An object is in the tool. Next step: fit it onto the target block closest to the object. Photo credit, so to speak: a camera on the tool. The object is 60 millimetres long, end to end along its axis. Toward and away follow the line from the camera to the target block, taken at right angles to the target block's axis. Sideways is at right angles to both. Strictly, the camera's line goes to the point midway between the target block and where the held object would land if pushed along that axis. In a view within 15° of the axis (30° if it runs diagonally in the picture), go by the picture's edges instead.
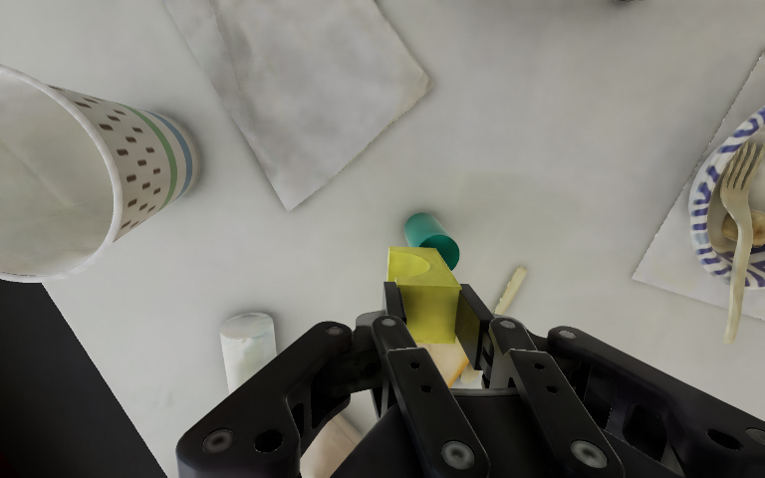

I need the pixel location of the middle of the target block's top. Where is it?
[438, 256]
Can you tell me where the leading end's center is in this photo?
[410, 269]
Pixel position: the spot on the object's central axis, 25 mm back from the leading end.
[416, 285]
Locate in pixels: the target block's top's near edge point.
[428, 237]
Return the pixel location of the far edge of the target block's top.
[446, 274]
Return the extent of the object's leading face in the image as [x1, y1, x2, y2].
[385, 245, 435, 291]
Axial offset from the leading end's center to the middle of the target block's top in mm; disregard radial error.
3.6 mm
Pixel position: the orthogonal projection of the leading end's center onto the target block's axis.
[439, 258]
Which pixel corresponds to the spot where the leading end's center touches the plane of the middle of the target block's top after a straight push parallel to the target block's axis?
[409, 266]
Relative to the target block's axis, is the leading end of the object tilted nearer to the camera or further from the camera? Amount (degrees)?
3° further
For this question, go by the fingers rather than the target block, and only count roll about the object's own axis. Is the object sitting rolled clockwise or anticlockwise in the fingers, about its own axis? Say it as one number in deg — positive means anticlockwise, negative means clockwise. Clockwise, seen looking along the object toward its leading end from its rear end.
0
